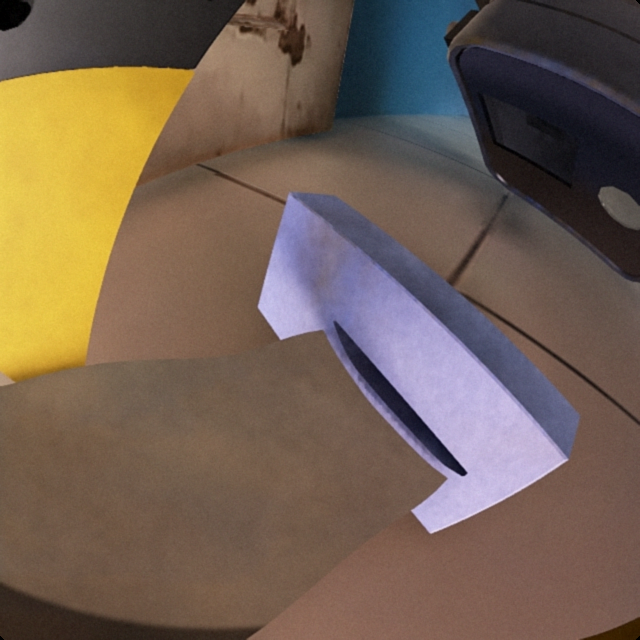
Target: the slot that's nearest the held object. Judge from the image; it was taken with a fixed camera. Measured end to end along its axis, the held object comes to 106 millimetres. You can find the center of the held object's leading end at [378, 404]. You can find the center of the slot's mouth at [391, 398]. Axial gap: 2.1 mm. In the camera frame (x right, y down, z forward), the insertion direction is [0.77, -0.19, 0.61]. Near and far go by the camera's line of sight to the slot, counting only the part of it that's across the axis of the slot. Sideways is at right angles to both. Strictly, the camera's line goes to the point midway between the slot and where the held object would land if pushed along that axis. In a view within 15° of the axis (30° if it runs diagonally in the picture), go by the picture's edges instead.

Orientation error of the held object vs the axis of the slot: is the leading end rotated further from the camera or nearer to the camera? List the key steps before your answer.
If it were straight, the held object would be seen about 48° from end-on
It's seen about 40° from end-on
Its back end leans 48 - 40 = 8° nearer to the camera, so its leading end points further from the camera
Answer: further
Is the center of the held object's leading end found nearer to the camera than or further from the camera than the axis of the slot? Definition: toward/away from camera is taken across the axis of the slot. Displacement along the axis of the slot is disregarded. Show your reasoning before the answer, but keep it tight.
Leading end at [378, 404], slot at [391, 398]
Gap along the axis ≈ 2.1 mm
Pushed straight in, it lands at [383, 401]
Its miss has a component of 8.8 px further from the camera
Scale that way ≈ 2.5 px/mm
Offset = 8.8 / 2.5 = 3.5 mm
Answer: further
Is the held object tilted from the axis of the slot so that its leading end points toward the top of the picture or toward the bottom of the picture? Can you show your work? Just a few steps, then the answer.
Leading end at [378, 404]
50 mm back along its center line: [208, 468]
If it were straight, that would be at [208, 485]
The difference has a component of 15.1 px toward the top of the picture
At about 5.21 px/mm, that's 15.1 / 5.21 = 2.9 mm
Its back end leans asin(2.9 / 50) = 3° that way, so its leading end points toward the bottom of the picture
Answer: down
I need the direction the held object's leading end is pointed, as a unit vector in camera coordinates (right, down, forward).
[0.73, -0.07, 0.68]
